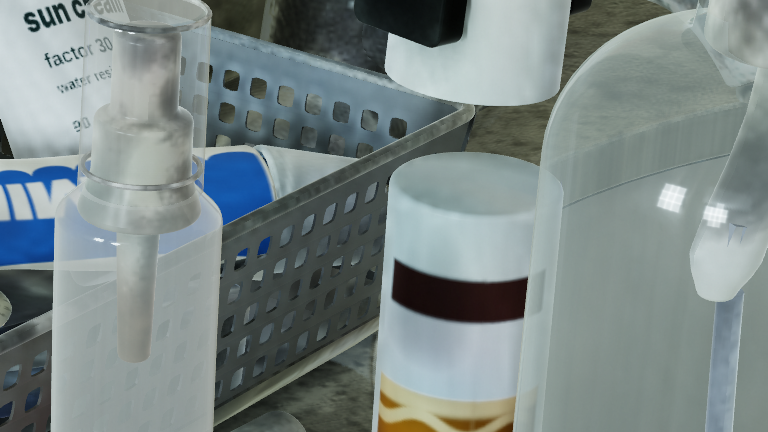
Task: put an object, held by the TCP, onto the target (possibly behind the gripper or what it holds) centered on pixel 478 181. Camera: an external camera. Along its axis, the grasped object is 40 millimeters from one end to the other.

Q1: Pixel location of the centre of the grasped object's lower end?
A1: x=472, y=77

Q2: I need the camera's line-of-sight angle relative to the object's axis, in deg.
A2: 73 degrees

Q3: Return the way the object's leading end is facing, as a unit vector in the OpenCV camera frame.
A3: [-0.11, 0.93, 0.34]

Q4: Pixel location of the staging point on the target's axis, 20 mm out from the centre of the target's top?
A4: x=486, y=85

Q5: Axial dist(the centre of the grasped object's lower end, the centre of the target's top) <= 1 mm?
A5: No

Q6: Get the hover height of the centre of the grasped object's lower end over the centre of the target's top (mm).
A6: 21.3 mm

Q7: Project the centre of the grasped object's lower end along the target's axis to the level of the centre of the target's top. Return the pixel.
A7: x=464, y=179

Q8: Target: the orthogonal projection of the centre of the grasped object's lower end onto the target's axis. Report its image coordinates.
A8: x=486, y=79

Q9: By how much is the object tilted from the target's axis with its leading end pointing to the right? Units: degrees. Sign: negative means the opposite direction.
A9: -2

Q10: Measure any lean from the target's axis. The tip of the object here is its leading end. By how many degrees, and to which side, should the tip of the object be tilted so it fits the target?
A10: 2° to the right

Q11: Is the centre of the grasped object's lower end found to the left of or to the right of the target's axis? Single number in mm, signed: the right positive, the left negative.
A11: -2.8

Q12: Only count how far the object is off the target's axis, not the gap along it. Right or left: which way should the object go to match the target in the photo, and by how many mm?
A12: Right, 2.8 mm

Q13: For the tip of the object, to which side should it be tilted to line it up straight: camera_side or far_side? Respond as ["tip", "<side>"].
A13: ["tip", "far_side"]

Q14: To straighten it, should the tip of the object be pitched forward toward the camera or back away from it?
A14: The tip should be pitched back away from the camera.
